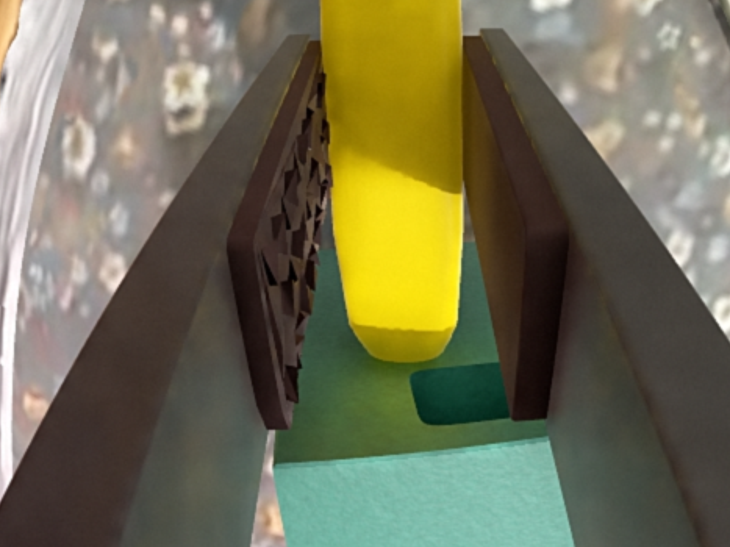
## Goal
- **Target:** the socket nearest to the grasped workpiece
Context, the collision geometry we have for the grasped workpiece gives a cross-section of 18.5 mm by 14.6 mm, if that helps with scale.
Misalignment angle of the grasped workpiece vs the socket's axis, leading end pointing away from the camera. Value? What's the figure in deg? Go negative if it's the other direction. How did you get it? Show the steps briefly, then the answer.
If it were straight, the grasped workpiece would be seen about 63° from end-on
It's seen about 53° from end-on
Its back end leans 63 - 53 = 10° towards the camera, so its leading end points away from the camera
Final answer: 10

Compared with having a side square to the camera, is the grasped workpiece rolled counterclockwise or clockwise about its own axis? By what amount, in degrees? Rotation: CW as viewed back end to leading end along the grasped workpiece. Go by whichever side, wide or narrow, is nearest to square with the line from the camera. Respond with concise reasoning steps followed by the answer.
Across its leading end, its midline runs from (364, 342) to (447, 343)
Square to the camera, that would run from (363, 344) to (447, 341)
So it's rolled about 5° clockwise
Final answer: Clockwise, 5 deg

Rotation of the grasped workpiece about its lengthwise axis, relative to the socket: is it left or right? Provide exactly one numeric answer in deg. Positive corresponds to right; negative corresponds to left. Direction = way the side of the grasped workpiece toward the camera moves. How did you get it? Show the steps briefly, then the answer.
Across its leading end, its midline runs from (364, 342) to (447, 343)
Matched to the socket, that would run from (363, 347) to (447, 338)
So it's rolled about 11° left
Final answer: -11

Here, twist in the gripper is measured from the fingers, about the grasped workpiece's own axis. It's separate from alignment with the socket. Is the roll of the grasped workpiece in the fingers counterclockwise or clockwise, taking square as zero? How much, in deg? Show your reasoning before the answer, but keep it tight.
Across its leading end, its midline runs from (364, 342) to (447, 343)
Square in the fingers, that would run from (363, 344) to (447, 341)
So it's rolled about 5° clockwise
Final answer: Clockwise, 5 deg

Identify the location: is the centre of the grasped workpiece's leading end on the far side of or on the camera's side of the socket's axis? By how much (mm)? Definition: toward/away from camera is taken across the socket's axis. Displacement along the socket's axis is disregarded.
Far side, 12.9 mm
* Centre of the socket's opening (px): (481, 390)
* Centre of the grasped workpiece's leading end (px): (405, 343)
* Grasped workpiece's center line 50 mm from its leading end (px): (394, 38)
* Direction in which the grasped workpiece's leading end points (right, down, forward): [0.01, 0.89, 0.45]
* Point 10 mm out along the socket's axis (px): (482, 330)
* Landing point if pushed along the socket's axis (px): (406, 352)
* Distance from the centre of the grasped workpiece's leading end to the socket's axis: 17.4 mm
